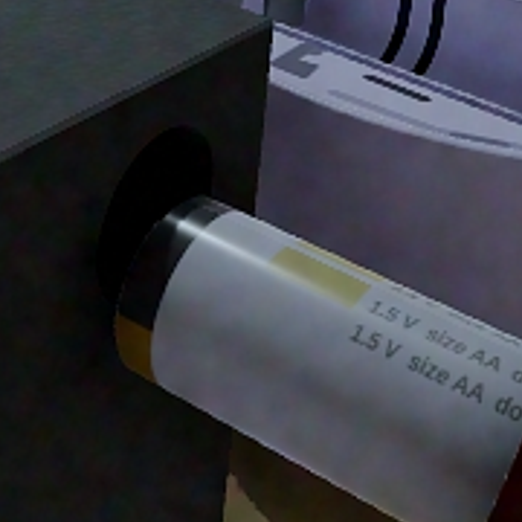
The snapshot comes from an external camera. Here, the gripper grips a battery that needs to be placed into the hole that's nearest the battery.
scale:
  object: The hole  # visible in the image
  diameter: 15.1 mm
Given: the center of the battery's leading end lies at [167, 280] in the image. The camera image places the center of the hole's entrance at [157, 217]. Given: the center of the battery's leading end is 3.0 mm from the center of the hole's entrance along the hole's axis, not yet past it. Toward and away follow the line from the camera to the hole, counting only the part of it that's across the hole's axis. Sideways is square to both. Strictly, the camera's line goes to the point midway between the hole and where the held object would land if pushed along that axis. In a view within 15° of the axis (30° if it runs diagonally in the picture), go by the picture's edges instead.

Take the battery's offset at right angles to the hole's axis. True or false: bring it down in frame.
False
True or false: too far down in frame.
True
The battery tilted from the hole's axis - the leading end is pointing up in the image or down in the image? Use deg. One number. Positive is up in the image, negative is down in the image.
1
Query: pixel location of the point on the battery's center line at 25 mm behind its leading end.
[460, 429]
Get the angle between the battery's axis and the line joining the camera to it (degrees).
63 degrees
